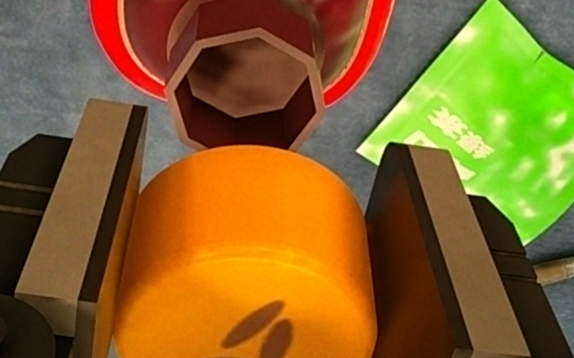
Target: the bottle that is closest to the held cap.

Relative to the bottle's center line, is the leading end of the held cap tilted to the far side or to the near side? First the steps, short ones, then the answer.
Leading end at [246, 238]
10 mm back along its center line: [245, 295]
If it were straight, that would be at [246, 290]
The difference has a component of 5.4 px to the far side
At about 6.36 px/mm, that's 5.4 / 6.36 = 0.8 mm
Its back end leans asin(0.8 / 10) = 5° that way, so its leading end points to the near side
Final answer: Near side
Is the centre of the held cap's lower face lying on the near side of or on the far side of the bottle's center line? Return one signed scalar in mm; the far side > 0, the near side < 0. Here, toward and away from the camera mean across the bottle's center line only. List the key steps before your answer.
Leading end at [246, 238], bottle at [245, 102]
Gap along the axis ≈ 28.5 mm
Pushed straight on, it lands at [247, 124]
Its miss has a component of 22.7 px to the far side
Scale that way ≈ 5.61 px/mm
Offset = 22.7 / 5.61 = 4.0 mm
Final answer: 4.0
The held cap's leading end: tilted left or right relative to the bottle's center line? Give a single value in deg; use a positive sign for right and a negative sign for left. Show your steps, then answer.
Leading end at [246, 238]
10 mm back along its center line: [245, 295]
If it were straight, that would be at [246, 290]
The difference has a component of 1.1 px left
At about 8.43 px/mm, that's 1.1 / 8.43 = 0.1 mm
Its back end leans asin(0.1 / 10) = 1° that way, so its leading end points right
Final answer: 1
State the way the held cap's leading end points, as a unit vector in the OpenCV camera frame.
[0.01, -0.61, 0.79]
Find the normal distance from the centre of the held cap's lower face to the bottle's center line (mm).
4.0 mm
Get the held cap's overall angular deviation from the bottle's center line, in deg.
5°
